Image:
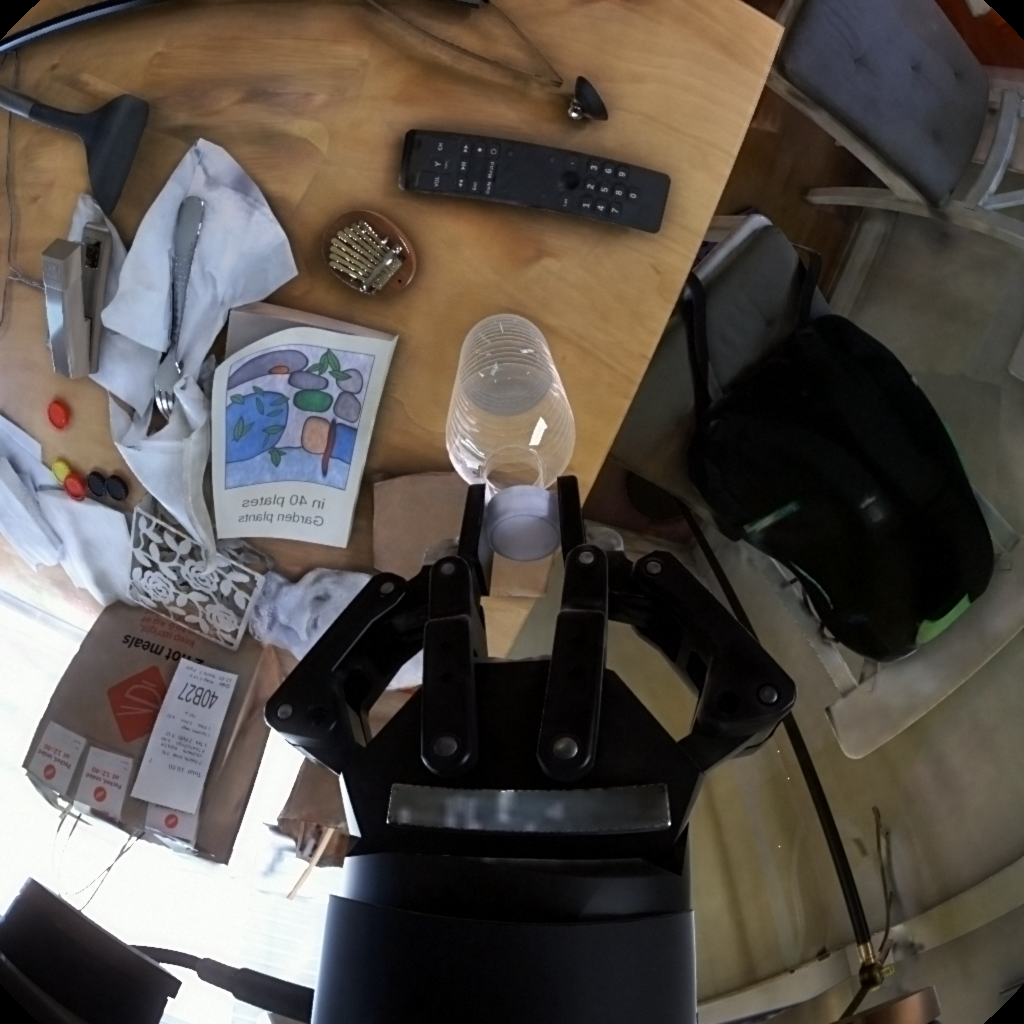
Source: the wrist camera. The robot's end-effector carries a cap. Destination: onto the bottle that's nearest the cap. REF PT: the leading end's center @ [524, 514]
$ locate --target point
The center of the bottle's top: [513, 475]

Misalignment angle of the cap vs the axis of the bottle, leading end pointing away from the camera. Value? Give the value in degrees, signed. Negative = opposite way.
-9
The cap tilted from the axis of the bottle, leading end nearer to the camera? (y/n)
Yes
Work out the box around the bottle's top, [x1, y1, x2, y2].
[480, 445, 546, 502]
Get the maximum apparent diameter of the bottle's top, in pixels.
67 px
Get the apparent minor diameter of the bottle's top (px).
57 px
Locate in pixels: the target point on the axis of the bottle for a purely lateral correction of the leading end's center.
[516, 516]
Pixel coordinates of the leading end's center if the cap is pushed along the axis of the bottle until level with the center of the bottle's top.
[520, 472]
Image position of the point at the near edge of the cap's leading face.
[522, 484]
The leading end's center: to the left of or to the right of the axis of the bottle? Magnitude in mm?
Right, 3.2 mm
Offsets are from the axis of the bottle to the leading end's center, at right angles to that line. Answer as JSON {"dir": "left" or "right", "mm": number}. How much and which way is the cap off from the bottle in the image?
{"dir": "right", "mm": 3.2}
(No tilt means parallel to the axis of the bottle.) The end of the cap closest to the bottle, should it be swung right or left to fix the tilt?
It should be swung left.
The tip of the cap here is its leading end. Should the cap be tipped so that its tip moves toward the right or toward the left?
Its tip should move toward the left.
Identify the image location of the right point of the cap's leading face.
[564, 513]
